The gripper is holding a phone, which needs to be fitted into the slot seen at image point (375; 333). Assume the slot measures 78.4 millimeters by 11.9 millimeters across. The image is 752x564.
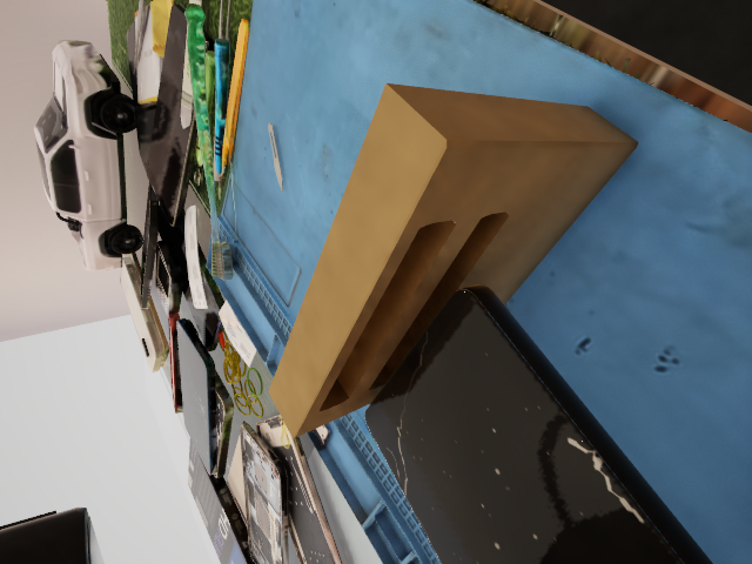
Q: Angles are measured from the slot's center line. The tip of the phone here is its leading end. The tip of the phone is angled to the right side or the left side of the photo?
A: It is angled to the right side.

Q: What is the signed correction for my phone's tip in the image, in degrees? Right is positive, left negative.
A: -3.4°

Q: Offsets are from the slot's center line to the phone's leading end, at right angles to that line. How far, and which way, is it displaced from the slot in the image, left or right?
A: 4.7 mm right

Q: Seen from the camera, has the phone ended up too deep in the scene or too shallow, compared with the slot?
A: Too deep
